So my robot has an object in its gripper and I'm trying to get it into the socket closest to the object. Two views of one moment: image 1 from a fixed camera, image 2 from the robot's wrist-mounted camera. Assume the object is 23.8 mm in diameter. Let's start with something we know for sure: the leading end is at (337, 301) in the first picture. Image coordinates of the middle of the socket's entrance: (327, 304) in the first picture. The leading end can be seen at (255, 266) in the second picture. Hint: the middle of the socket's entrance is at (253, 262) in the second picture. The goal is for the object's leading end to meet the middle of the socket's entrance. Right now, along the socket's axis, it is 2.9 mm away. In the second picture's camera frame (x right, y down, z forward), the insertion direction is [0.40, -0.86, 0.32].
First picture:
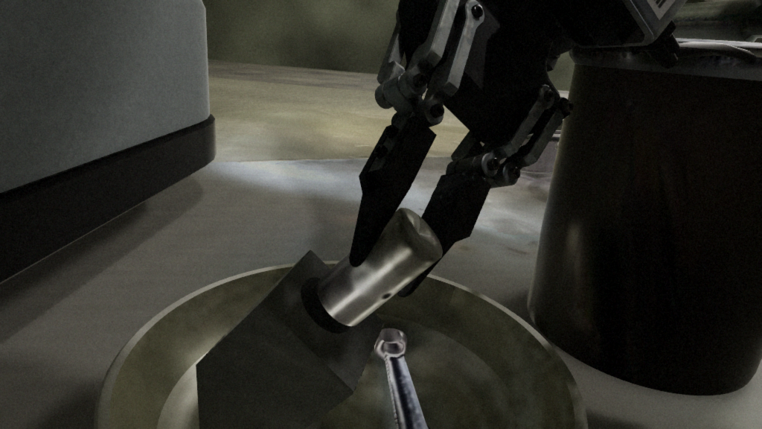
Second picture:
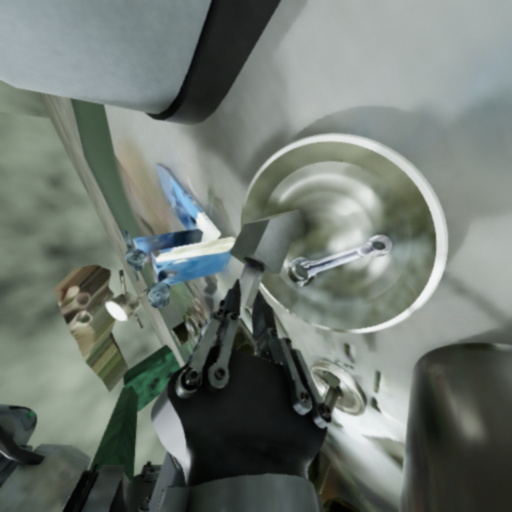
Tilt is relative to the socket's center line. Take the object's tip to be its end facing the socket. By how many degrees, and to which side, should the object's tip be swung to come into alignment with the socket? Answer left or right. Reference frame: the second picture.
4 degrees, right

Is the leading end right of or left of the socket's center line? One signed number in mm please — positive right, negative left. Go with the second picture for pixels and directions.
3.3

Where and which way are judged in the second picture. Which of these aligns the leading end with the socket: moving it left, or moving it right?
left

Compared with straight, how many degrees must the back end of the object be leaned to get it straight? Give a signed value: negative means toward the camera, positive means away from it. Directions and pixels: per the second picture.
+3°

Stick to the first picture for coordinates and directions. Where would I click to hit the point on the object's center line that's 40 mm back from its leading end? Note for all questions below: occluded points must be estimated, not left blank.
(409, 242)

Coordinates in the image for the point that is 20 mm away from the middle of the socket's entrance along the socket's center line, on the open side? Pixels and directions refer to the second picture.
(246, 278)

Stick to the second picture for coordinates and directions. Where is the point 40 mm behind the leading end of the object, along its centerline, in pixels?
(243, 299)

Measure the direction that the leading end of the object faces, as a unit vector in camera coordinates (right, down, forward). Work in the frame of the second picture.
[0.33, -0.87, 0.36]

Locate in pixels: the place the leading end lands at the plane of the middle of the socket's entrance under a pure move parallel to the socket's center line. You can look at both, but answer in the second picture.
(256, 263)

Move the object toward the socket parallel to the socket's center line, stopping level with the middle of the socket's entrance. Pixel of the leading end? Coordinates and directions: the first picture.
(333, 305)
